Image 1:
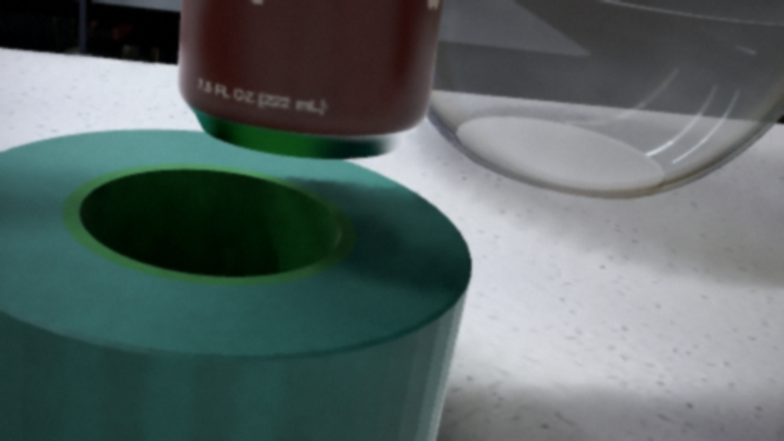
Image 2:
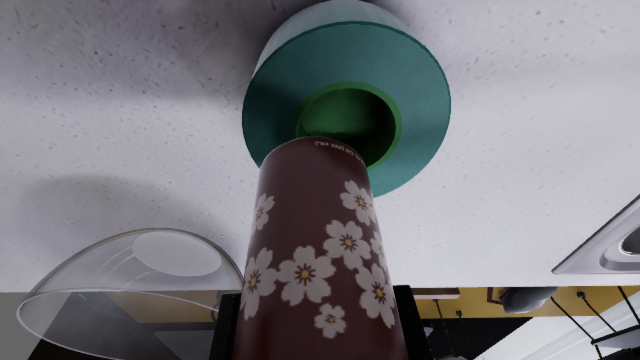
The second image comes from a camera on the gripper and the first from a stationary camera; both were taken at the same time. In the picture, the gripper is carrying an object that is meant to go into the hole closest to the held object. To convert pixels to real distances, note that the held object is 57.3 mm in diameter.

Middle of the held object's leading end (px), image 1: (301, 133)
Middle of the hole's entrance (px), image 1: (213, 217)
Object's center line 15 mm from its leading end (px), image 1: (307, 69)
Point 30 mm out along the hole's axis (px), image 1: (226, 90)
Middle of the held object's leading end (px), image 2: (313, 167)
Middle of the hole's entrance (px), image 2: (345, 135)
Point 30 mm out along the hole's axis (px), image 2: (350, 169)
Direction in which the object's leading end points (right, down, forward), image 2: [-0.04, -0.75, 0.66]
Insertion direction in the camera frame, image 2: [-0.02, -0.68, 0.73]
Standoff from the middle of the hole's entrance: 18.6 mm
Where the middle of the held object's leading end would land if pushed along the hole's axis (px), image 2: (312, 147)
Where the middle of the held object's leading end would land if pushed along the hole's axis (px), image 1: (291, 206)
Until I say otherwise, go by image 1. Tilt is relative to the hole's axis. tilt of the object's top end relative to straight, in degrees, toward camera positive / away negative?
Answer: -5°
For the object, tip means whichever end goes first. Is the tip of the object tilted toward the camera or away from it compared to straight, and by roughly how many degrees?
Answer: Toward the camera, 5°
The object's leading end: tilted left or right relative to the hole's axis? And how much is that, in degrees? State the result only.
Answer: 2° right
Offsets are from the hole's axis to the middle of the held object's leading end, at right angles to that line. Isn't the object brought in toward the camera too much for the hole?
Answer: No
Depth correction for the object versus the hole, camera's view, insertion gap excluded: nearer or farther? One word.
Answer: nearer
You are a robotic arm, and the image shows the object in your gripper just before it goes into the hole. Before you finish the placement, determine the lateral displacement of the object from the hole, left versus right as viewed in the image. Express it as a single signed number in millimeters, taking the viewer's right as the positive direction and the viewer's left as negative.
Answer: +17.6 mm
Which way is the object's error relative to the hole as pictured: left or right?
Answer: Right
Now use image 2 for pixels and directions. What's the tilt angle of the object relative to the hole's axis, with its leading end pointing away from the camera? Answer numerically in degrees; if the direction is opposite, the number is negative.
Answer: -6
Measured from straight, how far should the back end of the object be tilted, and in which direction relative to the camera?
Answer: 6°, toward the camera
